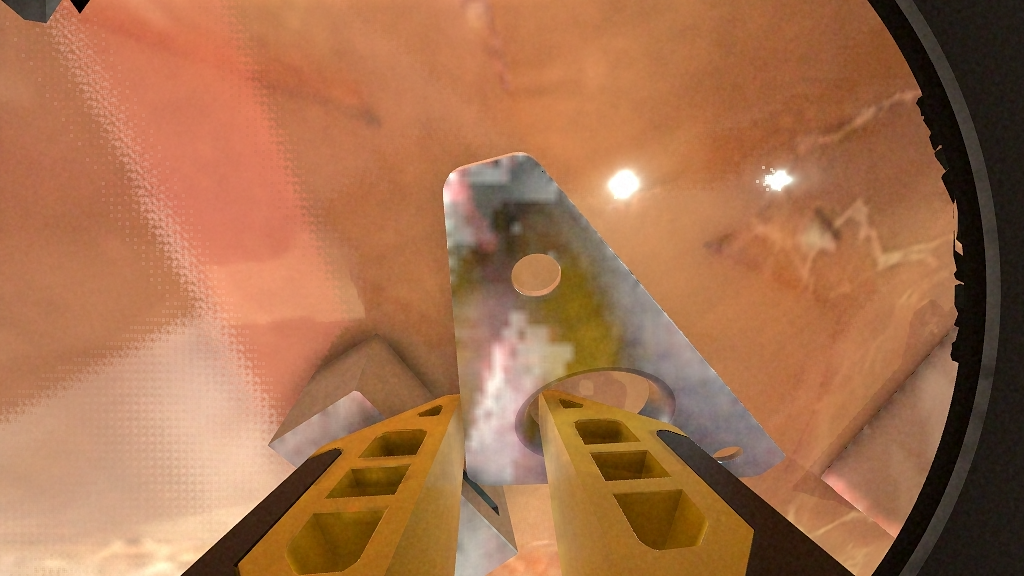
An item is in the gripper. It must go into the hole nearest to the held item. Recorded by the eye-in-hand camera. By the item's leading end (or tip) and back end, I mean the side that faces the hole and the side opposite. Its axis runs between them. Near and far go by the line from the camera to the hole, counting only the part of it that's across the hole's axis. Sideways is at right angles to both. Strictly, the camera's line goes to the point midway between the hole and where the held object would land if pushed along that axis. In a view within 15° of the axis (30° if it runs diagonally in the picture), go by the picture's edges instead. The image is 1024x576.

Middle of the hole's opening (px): [473, 484]
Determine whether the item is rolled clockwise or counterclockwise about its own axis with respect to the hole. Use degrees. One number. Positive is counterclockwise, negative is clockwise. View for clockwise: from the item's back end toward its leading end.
7.5
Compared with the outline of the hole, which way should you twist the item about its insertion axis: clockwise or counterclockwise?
Twist it clockwise.
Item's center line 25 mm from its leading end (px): [532, 450]
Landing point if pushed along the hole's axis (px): [467, 485]
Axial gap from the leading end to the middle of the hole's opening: 3.3 mm
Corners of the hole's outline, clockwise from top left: [443, 448], [497, 505], [499, 517], [444, 459]
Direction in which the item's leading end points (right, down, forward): [-0.73, 0.58, 0.36]
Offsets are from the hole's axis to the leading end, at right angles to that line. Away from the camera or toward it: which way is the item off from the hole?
toward
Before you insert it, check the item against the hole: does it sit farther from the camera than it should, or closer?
Closer
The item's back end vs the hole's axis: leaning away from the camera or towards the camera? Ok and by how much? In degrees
23.6° towards
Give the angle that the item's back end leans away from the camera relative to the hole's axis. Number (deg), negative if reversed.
-23.6
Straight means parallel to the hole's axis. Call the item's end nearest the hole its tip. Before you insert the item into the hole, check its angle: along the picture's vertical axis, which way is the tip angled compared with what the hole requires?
Up
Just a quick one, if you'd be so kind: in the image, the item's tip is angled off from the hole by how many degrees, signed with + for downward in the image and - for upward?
-4.2°
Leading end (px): [475, 480]
